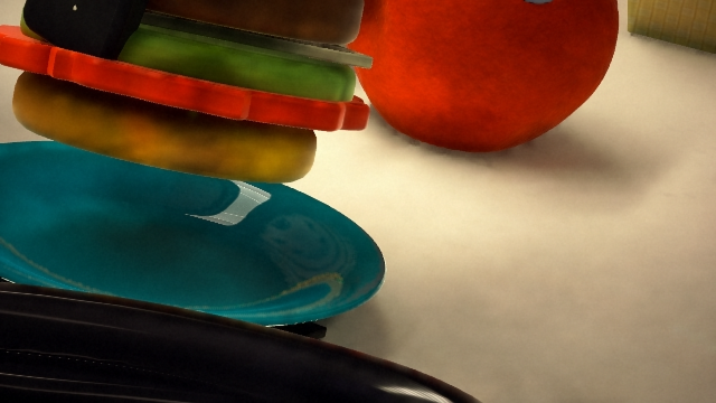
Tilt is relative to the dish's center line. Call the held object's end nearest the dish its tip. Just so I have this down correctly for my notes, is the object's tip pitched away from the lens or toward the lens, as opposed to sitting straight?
Toward

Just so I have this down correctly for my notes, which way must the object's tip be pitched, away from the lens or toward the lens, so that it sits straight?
Away

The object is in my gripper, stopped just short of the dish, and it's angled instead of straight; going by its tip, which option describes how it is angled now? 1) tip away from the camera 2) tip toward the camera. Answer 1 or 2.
2

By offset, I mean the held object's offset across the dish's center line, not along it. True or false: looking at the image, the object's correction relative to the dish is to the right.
True
